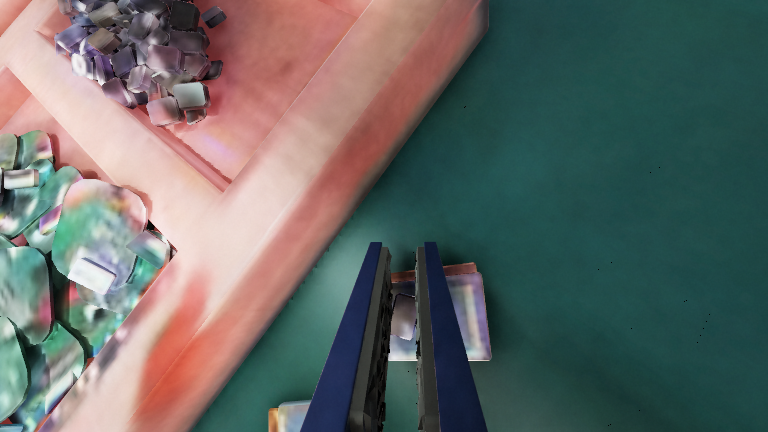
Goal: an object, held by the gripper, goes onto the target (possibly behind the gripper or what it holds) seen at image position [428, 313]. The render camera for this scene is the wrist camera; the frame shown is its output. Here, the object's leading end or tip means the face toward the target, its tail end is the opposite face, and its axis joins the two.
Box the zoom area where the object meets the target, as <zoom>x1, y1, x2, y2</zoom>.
<zoom>320, 190, 560, 430</zoom>
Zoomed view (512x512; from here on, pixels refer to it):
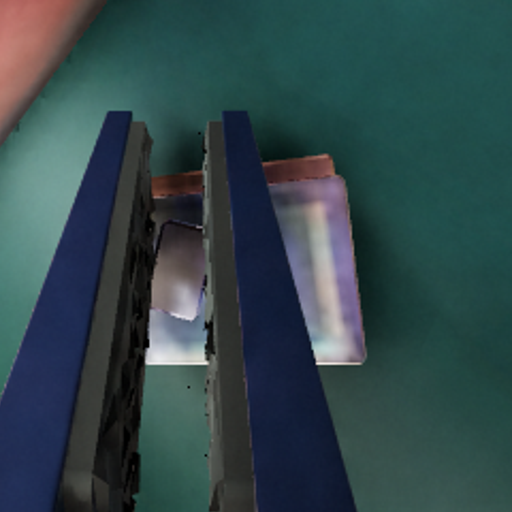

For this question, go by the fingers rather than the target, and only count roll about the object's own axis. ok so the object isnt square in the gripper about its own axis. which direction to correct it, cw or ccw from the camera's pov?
ccw

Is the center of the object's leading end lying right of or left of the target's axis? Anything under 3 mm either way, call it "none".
left

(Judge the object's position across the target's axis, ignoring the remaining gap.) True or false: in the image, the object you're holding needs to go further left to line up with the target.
False

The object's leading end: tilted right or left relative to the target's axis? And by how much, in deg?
Hard to tell from this view: probably between 12 deg left and 16 deg right. A closer look or another angle would help.

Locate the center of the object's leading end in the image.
(180, 266)

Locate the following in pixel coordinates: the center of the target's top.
(231, 263)

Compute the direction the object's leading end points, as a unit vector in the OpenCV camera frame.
[0.10, 0.17, 0.98]

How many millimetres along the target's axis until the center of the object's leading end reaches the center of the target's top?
Can't tell exactly when looking along the axis: roughly 0 to 6 mm. A side view would help.

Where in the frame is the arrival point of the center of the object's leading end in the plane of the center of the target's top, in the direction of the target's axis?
(183, 264)
